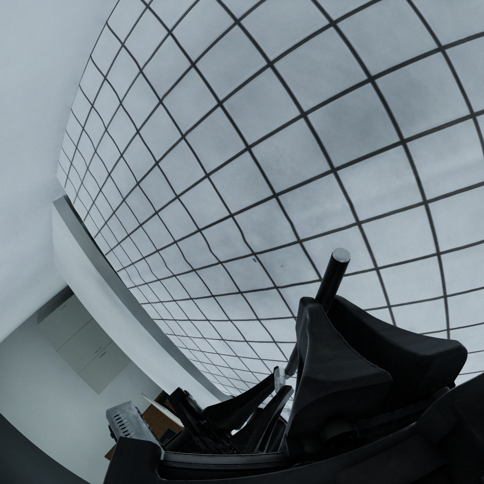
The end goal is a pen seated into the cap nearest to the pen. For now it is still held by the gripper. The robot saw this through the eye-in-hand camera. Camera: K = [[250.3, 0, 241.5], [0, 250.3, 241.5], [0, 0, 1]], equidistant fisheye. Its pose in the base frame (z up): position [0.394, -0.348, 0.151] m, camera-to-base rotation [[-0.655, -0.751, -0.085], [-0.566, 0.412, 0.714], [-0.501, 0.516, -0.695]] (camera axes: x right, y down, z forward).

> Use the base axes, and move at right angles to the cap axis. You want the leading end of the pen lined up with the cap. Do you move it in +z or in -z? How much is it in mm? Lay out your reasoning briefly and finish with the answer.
Move right ≈ -5.3 mm, along [-0.61, -0.69, -0.40]
Move away from the camera ≈ 6.0 mm, along [0.27, 0.30, -0.92]
z: -5.3 × -0.4 + 6.0 × -0.92 = -3.4 mm
So: 3.4 mm -z
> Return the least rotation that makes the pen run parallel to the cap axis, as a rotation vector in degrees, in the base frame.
[1, 1, 10]
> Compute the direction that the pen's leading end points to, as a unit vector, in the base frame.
[-0.62, 0.79, -0.02]
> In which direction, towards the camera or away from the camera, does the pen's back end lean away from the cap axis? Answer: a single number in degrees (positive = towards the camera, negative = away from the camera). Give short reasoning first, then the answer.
Leading end at (286, 377)
50 mm back along its center line: (300, 351)
If it were straight, that would be at (287, 345)
The difference has a component of 5.6 px towards the camera
At about 1.28 px/mm, that's 5.6 / 1.28 = 4.4 mm
Its back end leans asin(4.4 / 50) = 5° that way, so its leading end points away from the camera
So: 5
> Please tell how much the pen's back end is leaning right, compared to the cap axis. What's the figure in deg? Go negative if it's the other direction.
9
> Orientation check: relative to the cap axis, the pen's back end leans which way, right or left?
right
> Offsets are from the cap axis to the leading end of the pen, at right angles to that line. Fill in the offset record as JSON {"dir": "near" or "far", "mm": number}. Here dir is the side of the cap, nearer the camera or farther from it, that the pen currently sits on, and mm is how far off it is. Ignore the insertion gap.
{"dir": "near", "mm": 6.0}
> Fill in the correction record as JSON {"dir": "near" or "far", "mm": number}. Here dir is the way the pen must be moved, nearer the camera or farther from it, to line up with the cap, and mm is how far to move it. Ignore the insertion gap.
{"dir": "far", "mm": 6.0}
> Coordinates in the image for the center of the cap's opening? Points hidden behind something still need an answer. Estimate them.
(280, 372)
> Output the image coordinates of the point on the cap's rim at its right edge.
(285, 372)
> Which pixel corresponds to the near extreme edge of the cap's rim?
(280, 377)
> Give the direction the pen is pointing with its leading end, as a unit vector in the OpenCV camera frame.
[-0.03, 0.78, 0.63]
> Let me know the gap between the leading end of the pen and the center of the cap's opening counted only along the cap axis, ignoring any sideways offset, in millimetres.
2.2
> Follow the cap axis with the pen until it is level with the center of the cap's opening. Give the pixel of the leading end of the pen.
(286, 378)
